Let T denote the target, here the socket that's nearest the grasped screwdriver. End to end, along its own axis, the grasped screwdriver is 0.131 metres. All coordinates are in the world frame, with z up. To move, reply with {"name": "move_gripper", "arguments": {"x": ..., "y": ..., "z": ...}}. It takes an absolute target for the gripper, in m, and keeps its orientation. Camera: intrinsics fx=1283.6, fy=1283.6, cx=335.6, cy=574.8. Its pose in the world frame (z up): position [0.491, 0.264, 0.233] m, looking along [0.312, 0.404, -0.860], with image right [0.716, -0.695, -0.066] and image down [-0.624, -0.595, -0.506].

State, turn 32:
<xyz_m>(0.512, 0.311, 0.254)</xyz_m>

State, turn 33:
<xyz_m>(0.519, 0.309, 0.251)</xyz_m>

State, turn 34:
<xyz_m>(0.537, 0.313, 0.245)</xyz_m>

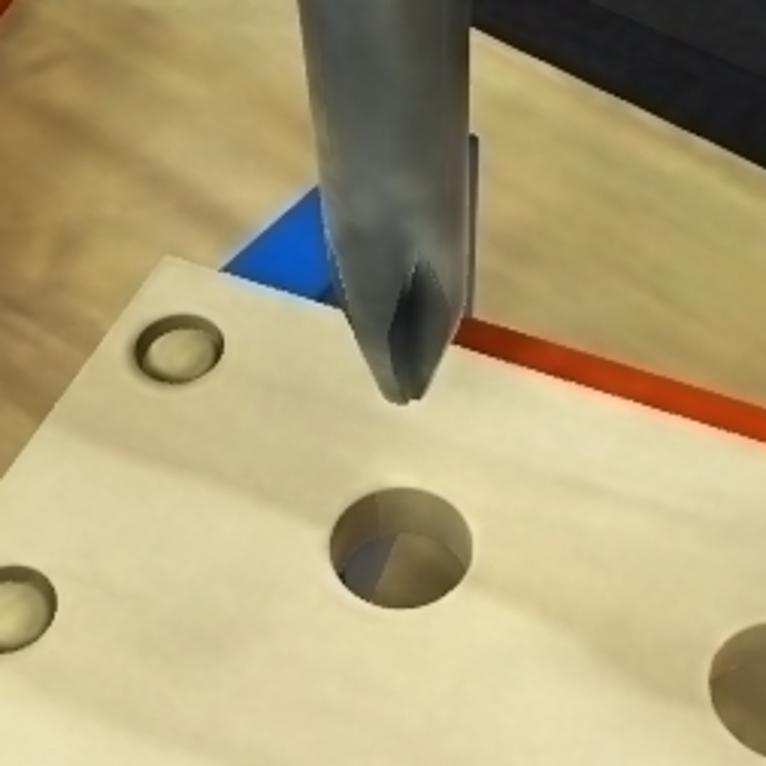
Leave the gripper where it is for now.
{"name": "move_gripper", "arguments": {"x": 0.537, "y": 0.313, "z": 0.245}}
